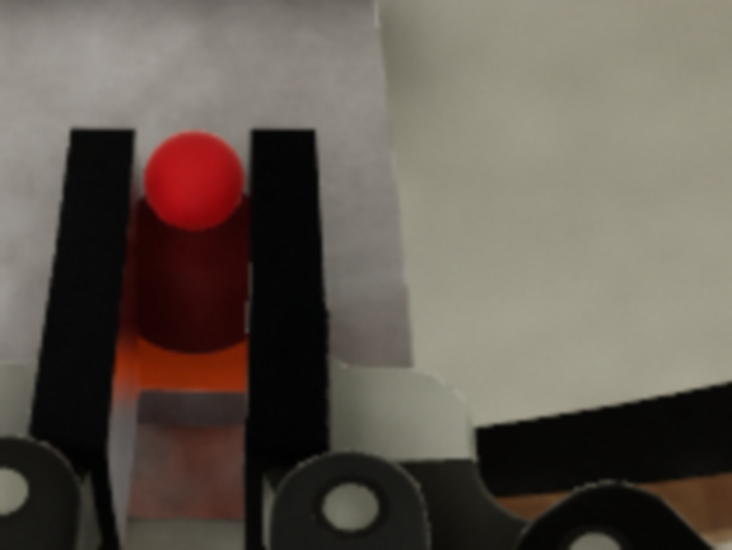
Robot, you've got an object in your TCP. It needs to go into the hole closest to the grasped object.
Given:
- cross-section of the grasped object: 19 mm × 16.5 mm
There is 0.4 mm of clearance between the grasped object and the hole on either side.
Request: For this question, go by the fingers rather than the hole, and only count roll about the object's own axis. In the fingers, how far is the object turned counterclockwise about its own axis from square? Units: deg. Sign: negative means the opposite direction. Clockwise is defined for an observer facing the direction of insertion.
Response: 0
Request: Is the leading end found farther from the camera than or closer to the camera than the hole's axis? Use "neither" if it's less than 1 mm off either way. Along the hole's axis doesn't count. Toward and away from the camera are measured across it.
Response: Closer
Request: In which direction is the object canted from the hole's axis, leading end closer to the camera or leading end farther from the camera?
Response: Closer
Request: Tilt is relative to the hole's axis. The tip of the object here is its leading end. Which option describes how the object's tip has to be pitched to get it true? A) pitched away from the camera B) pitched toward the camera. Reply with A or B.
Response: A
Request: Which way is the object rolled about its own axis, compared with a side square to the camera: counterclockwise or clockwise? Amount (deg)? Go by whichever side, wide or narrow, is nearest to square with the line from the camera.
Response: Clockwise, 3°
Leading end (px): [196, 344]
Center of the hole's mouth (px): [199, 361]
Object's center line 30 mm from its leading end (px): [193, 148]
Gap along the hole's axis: 1.1 cm
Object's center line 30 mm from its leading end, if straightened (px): [194, 205]
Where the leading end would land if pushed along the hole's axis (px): [197, 381]
